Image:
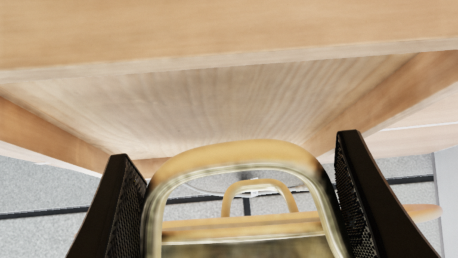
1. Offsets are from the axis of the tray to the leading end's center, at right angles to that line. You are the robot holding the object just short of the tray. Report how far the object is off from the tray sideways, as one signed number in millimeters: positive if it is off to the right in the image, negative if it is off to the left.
+17.8 mm
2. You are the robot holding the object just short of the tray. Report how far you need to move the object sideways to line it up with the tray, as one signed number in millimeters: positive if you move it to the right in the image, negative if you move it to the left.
-17.8 mm
